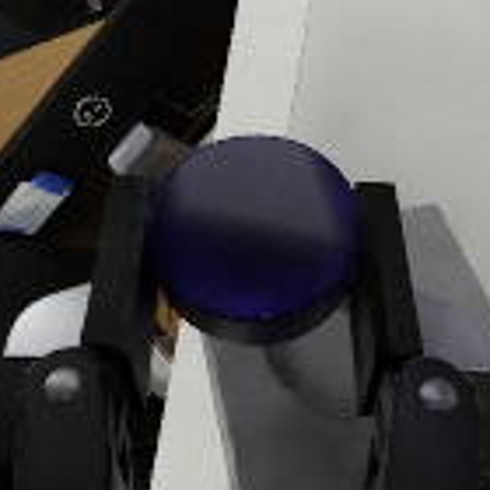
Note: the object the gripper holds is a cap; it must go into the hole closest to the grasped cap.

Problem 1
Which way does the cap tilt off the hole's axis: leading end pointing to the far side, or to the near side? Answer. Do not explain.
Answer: far side
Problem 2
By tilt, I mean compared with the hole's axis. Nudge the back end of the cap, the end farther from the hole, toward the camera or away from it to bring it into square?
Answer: Away from it
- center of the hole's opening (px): [345, 332]
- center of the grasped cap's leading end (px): [254, 252]
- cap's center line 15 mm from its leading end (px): [254, 218]
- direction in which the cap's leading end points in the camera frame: [-0.01, 0.51, 0.86]
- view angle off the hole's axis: 29°
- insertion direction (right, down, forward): [-0.04, 0.64, 0.76]
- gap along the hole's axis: 0.0332 m
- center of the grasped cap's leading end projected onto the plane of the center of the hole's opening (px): [249, 328]
